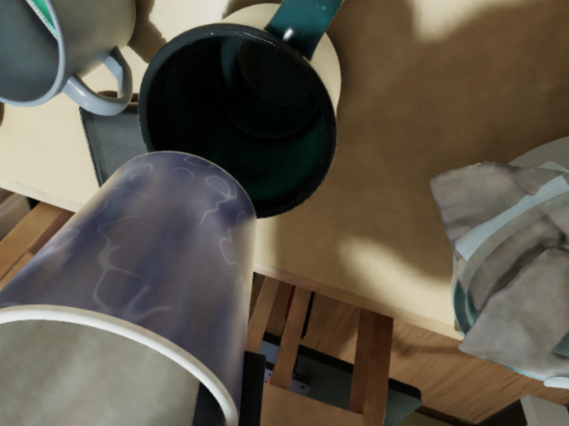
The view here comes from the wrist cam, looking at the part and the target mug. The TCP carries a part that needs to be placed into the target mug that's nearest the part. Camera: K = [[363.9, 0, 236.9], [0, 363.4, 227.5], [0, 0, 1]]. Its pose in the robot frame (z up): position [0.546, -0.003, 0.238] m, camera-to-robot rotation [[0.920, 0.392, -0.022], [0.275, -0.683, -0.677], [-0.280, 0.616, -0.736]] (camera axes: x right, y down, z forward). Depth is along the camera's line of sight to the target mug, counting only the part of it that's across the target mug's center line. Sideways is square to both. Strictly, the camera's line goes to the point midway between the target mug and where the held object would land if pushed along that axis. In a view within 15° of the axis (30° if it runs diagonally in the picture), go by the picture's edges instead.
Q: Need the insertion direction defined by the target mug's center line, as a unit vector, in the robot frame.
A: [0.00, 0.00, -1.00]

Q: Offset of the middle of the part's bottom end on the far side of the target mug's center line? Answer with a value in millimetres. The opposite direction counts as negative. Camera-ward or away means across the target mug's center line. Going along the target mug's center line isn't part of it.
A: 30.2

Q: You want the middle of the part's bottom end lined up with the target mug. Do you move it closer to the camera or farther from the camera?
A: closer

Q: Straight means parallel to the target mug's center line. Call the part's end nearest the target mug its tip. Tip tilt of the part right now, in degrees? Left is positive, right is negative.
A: +5°

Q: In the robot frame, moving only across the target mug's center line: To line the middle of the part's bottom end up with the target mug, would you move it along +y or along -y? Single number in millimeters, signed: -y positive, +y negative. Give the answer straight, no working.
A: -29.8

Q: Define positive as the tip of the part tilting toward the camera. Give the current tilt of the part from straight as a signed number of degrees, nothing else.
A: -10

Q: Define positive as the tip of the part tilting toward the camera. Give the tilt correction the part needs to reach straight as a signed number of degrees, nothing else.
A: 10

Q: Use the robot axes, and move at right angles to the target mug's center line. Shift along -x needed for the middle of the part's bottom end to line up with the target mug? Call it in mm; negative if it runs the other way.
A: -5.3

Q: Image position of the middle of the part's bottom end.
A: (179,224)

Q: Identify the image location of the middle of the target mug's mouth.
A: (231,138)

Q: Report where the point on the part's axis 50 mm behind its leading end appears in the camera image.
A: (145,299)

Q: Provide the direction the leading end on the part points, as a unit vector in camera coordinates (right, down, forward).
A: [0.12, -0.55, 0.82]

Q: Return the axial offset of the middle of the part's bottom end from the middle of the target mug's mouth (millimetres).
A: 41.3 mm

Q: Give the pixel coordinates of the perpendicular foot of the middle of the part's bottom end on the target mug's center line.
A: (202,180)

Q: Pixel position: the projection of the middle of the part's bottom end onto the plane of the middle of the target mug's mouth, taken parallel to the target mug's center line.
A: (208,179)

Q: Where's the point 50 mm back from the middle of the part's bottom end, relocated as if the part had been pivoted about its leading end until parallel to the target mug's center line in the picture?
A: (127,304)
